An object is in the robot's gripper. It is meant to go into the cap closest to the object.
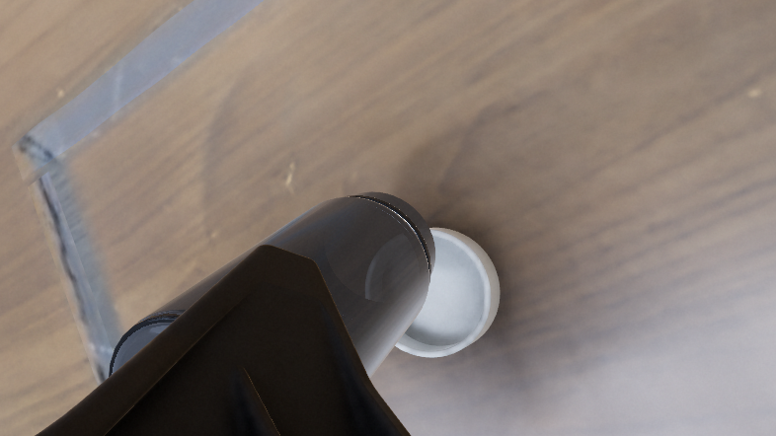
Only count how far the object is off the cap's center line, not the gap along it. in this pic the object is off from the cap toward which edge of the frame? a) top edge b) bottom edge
a
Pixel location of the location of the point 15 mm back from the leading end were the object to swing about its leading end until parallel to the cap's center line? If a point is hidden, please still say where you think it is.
[353, 251]
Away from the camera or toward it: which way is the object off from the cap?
away
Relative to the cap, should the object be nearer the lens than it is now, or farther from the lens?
Nearer
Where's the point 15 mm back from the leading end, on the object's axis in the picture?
[355, 268]
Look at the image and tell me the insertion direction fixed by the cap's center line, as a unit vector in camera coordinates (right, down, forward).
[0.54, -0.04, 0.84]
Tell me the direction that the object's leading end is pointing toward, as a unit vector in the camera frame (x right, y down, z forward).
[0.49, -0.31, 0.81]
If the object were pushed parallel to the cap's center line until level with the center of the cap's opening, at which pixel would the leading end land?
[401, 245]
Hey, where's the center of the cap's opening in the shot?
[424, 293]
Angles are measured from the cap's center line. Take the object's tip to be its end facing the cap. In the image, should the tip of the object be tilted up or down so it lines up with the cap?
down
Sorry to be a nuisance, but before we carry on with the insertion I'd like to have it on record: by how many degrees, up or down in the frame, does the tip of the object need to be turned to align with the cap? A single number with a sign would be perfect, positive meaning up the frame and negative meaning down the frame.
-15.7°
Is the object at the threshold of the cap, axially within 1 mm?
no
